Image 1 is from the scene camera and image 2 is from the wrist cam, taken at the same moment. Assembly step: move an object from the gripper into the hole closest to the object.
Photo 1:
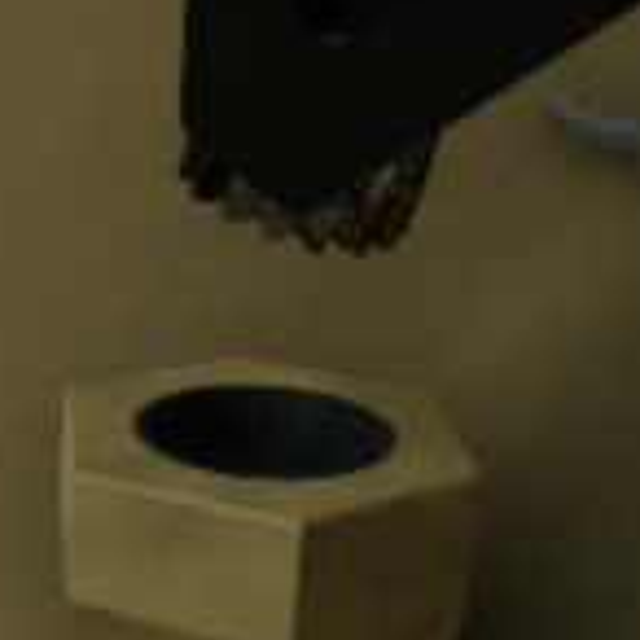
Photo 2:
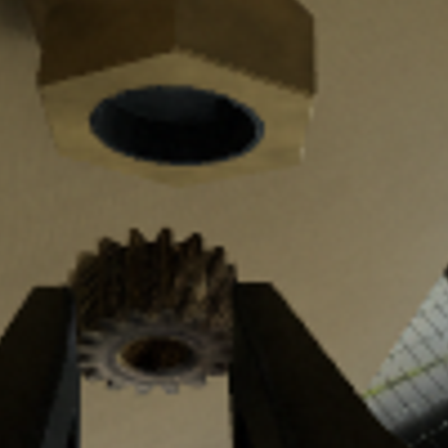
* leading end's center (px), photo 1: (292, 196)
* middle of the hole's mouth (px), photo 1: (264, 428)
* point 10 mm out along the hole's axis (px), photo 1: (272, 323)
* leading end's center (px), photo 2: (152, 277)
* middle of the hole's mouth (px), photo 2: (176, 129)
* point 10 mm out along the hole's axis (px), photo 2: (172, 196)
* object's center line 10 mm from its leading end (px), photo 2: (154, 349)
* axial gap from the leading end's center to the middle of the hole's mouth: 0.0212 m
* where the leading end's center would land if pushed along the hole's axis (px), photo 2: (163, 126)
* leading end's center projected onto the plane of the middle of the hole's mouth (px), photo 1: (277, 423)
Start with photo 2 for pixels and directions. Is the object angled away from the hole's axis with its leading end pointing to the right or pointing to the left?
left
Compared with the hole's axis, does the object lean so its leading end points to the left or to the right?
left
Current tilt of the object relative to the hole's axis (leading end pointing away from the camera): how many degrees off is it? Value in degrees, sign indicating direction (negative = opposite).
+16
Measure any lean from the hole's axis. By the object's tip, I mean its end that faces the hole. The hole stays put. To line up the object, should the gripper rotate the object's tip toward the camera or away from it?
Rotate the tip 16° toward the camera.
